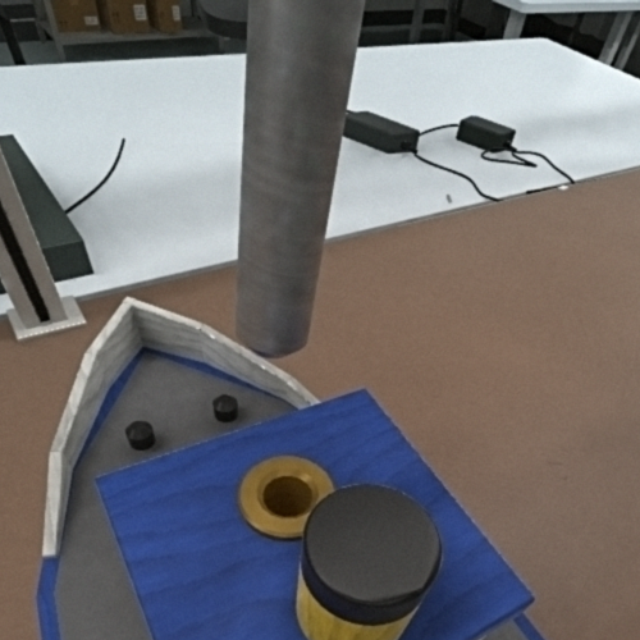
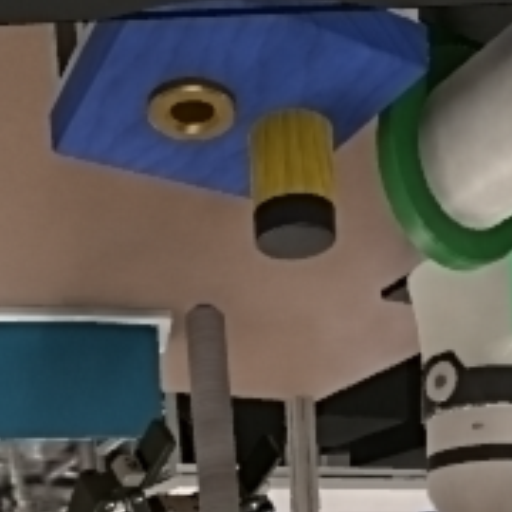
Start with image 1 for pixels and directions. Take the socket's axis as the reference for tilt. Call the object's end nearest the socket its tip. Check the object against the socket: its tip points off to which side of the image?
Left
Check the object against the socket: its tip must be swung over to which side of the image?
Right
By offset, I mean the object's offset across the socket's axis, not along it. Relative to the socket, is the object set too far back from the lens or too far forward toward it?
Too far forward toward the lens, 3.1 mm.
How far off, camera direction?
3.1 mm too close to the camera.
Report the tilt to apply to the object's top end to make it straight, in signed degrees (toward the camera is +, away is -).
+6°
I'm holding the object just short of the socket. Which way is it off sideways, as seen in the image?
Left.
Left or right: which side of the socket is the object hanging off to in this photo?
left
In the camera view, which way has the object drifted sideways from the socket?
To the left
